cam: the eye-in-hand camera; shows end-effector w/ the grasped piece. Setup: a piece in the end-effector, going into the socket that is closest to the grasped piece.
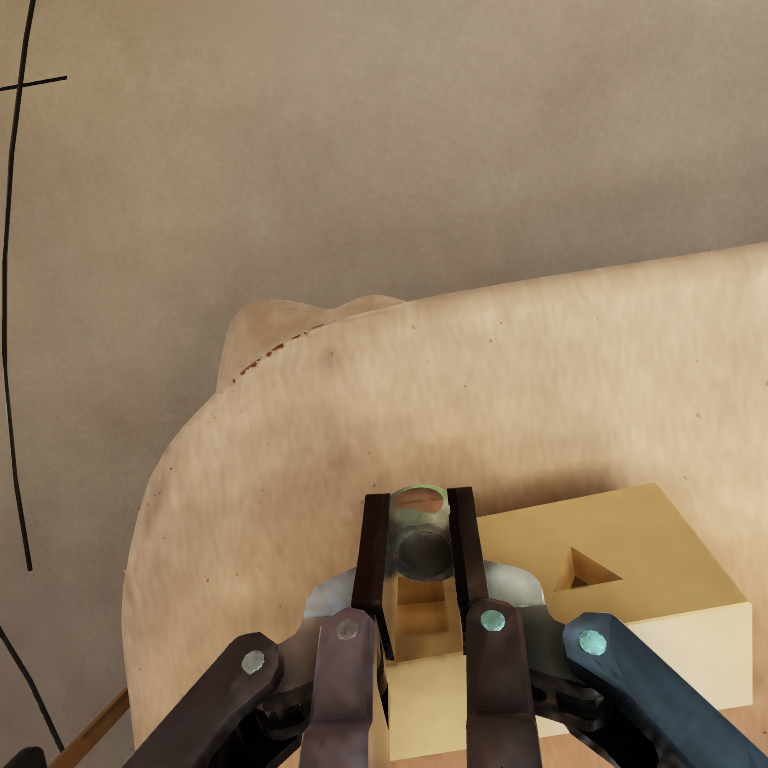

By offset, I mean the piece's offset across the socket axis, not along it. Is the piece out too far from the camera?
No

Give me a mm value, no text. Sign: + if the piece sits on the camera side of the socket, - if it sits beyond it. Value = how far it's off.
2.1

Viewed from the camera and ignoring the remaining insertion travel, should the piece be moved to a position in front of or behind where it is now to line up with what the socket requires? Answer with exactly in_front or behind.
behind

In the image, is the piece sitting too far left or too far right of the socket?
Right
